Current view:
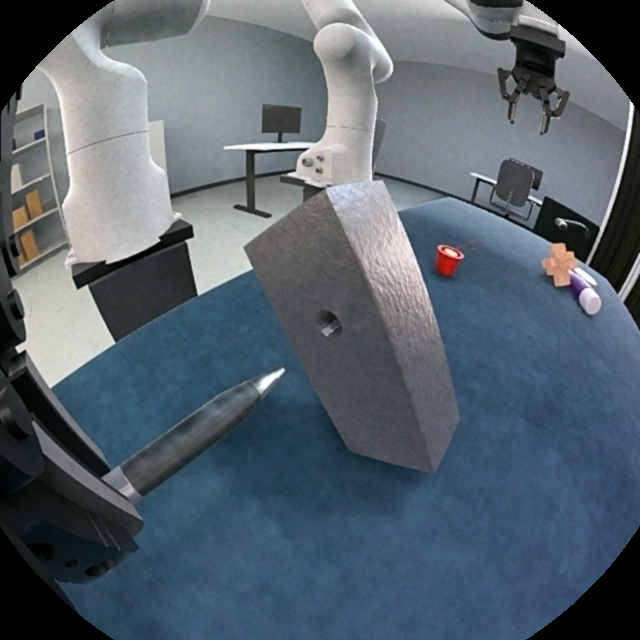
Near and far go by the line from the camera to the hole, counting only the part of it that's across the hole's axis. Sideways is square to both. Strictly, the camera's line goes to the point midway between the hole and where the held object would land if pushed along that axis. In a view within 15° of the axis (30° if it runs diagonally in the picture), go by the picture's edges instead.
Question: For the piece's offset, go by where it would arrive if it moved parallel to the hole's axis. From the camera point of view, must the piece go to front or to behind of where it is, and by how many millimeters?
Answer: To front, 9 mm
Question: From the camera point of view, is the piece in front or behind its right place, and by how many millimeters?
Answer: Behind, 9 mm
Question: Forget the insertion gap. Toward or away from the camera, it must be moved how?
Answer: Toward the camera
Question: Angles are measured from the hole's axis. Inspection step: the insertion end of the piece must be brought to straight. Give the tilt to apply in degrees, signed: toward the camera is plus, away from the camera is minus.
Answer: 6.7°
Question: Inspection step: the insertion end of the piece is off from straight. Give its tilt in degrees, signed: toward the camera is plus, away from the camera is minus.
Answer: -6.7°
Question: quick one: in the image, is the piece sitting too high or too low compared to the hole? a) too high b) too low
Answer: b
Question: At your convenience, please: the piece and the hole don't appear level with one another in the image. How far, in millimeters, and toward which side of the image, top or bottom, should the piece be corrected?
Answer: Toward the top, 2 mm
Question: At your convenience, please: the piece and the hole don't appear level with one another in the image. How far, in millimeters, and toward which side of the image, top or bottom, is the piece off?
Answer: Toward the bottom, 2 mm
